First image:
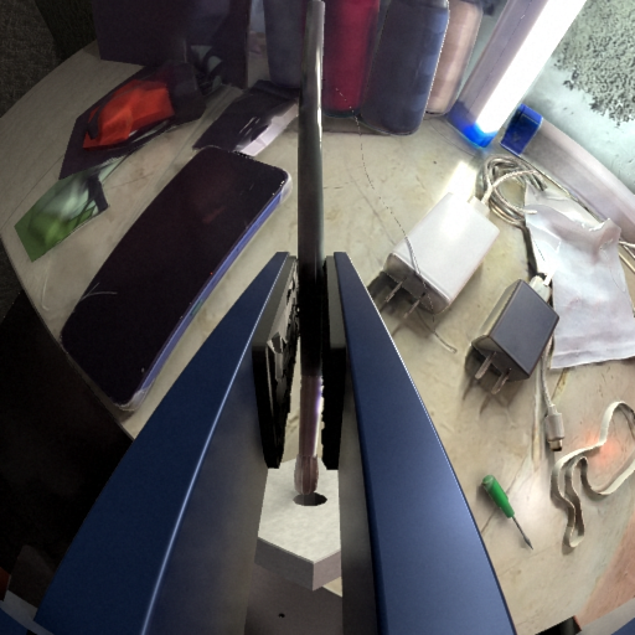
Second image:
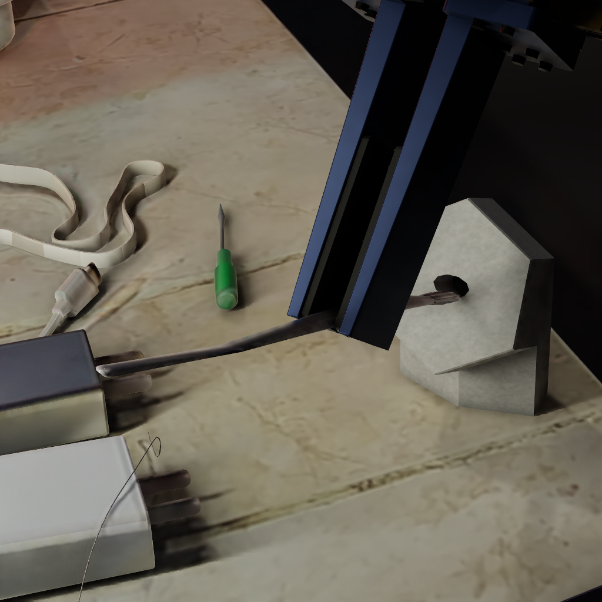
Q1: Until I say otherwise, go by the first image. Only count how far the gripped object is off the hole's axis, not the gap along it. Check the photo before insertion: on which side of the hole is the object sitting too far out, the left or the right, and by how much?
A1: The left, 1.5 mm
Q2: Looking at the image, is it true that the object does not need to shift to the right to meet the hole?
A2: No
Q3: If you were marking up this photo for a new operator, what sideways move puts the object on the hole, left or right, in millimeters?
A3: Right, 1.5 mm
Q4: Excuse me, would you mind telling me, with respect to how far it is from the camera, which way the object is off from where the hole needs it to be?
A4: Too far from the camera
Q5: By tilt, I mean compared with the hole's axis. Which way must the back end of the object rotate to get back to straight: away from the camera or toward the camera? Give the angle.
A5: Toward the camera, 3°
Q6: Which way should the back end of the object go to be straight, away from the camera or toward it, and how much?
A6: Toward the camera, 3 degrees.
